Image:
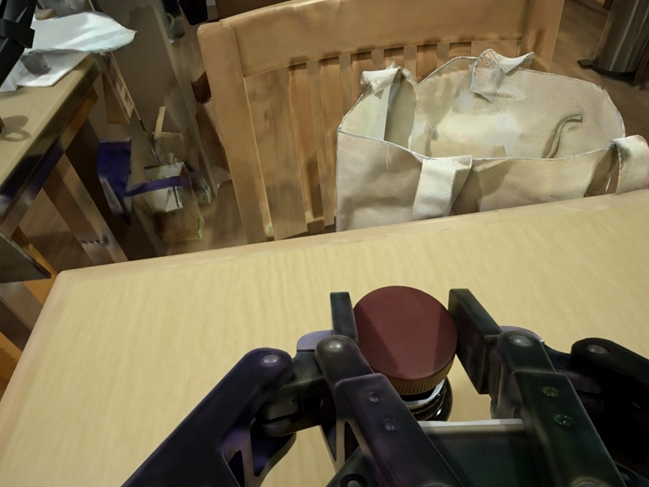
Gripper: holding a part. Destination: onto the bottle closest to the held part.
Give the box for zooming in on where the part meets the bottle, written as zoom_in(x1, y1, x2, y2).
zoom_in(270, 280, 470, 480)
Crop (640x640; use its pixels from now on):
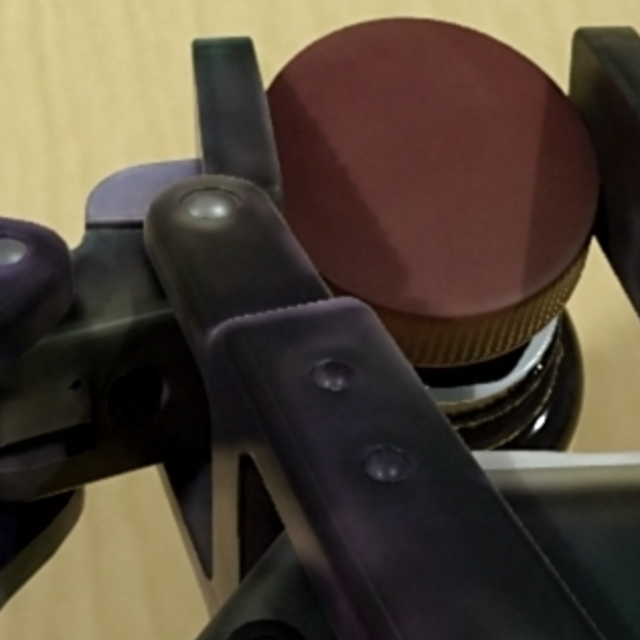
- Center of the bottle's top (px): (429, 278)
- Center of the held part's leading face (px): (412, 201)
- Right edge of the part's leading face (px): (588, 231)
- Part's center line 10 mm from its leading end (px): (423, 156)
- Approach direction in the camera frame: [0.08, 0.71, 0.70]
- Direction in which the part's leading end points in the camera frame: [0.01, 0.69, 0.73]
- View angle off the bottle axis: 30°
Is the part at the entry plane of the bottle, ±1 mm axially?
No
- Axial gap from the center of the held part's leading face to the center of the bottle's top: 27.1 mm
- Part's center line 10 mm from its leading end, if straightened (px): (416, 153)
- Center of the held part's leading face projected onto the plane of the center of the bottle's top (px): (404, 311)
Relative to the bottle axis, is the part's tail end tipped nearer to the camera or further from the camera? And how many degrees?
1° nearer
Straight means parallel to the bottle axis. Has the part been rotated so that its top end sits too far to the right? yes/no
yes
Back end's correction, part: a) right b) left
b
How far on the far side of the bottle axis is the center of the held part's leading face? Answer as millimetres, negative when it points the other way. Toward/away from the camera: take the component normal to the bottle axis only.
-5.5
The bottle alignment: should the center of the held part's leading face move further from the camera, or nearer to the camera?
Further
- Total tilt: 5°
